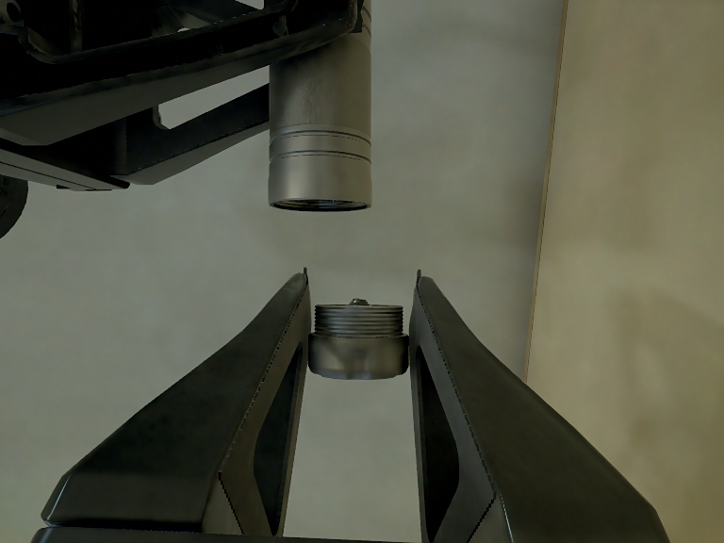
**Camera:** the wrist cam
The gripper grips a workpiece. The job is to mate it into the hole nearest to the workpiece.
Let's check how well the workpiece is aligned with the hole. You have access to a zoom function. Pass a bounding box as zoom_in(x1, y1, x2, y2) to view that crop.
zoom_in(200, 140, 470, 410)
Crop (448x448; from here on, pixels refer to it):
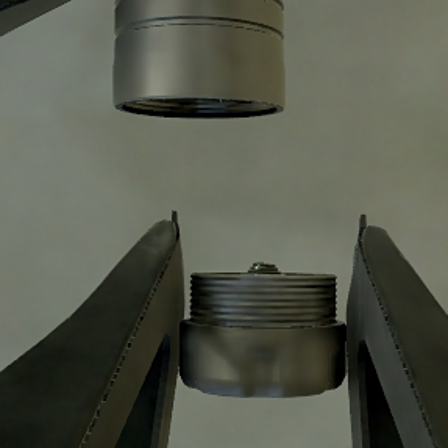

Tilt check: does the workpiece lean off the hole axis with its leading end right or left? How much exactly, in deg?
1° right

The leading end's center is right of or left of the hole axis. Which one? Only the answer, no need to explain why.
right

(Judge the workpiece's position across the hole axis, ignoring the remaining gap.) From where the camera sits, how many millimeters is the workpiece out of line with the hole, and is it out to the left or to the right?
10.0 mm, to the right
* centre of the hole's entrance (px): [200, 109]
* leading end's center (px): [263, 261]
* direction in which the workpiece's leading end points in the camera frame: [0.01, -1.00, 0.06]
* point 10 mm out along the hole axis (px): [200, 174]

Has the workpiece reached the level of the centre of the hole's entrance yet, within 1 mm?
no
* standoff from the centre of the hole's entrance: 23.9 mm
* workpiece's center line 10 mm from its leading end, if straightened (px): [263, 324]
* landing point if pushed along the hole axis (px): [264, 112]
